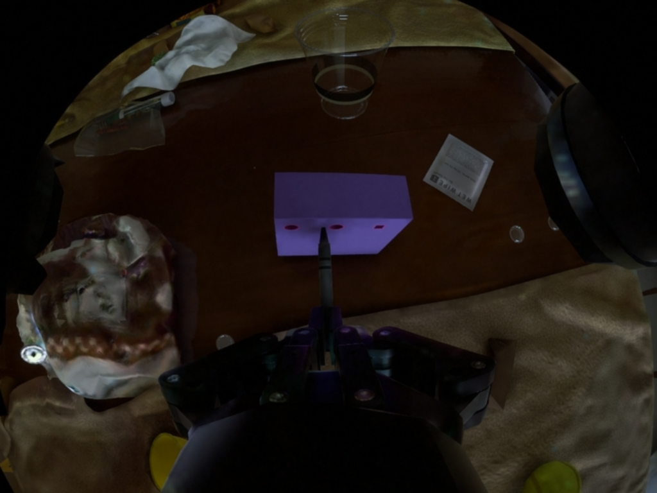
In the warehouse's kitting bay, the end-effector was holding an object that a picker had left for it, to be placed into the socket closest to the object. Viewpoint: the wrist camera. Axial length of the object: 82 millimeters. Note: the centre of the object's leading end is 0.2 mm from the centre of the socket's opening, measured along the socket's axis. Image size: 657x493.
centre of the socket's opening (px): (336, 227)
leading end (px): (323, 226)
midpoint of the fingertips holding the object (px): (327, 321)
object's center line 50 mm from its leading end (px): (326, 301)
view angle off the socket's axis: 69 degrees
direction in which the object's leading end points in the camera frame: [-0.05, -0.96, 0.27]
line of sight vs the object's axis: 70 degrees
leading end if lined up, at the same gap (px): (336, 227)
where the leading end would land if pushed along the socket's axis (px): (323, 226)

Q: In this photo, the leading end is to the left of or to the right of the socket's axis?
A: left

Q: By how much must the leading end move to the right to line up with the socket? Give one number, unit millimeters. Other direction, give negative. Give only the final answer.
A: 9

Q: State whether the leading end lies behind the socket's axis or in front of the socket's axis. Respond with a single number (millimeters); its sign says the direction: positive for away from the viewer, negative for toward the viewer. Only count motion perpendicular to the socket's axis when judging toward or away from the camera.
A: -3

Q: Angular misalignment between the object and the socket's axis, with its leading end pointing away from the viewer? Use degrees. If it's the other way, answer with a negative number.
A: -1
